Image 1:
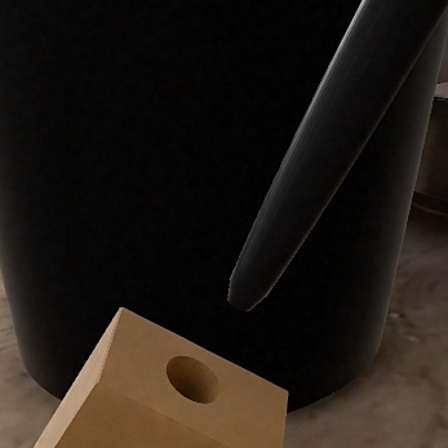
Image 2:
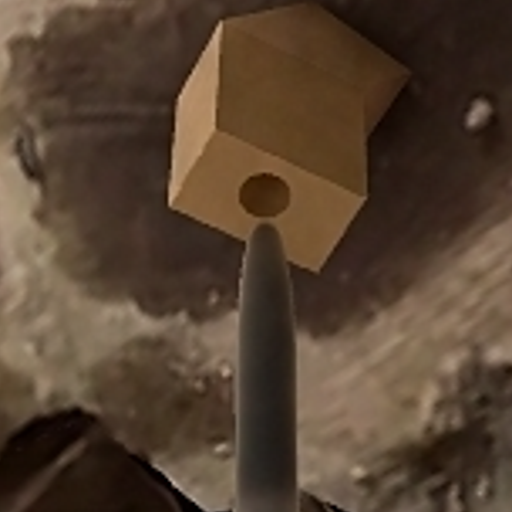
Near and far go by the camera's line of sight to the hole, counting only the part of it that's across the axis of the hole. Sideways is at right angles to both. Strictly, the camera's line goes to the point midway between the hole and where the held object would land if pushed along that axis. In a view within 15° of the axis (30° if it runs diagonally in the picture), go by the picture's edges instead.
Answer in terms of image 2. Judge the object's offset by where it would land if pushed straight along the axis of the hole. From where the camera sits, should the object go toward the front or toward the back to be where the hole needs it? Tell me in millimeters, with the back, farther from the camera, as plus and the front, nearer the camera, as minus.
+2.7 mm
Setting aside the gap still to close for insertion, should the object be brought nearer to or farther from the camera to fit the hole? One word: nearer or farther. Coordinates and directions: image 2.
farther
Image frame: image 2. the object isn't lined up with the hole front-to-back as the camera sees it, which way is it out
forward, toward the camera
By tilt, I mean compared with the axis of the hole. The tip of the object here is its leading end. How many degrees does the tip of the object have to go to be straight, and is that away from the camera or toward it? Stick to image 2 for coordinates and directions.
12°, toward the camera
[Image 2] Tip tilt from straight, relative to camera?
12° away from the camera.
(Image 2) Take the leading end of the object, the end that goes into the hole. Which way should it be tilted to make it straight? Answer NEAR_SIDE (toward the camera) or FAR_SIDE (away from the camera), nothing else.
NEAR_SIDE
